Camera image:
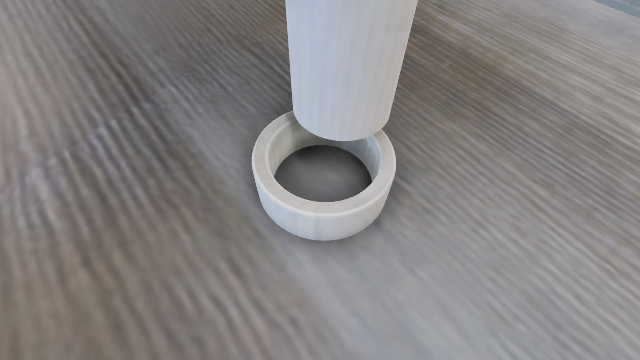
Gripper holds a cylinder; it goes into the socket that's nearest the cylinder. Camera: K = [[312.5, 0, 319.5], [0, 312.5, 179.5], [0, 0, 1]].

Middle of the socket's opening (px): (323, 152)
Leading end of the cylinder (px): (341, 106)
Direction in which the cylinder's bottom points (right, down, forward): [-0.02, 0.60, 0.80]
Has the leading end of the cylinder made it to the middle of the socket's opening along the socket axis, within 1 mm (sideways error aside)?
No
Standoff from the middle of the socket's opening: 4 mm
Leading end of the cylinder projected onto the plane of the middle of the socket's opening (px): (340, 116)
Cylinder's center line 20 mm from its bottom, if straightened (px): (347, 46)
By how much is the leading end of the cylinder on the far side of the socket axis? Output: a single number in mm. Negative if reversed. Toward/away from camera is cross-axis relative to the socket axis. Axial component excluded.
+16
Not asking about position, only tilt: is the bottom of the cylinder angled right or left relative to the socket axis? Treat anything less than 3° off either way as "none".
none
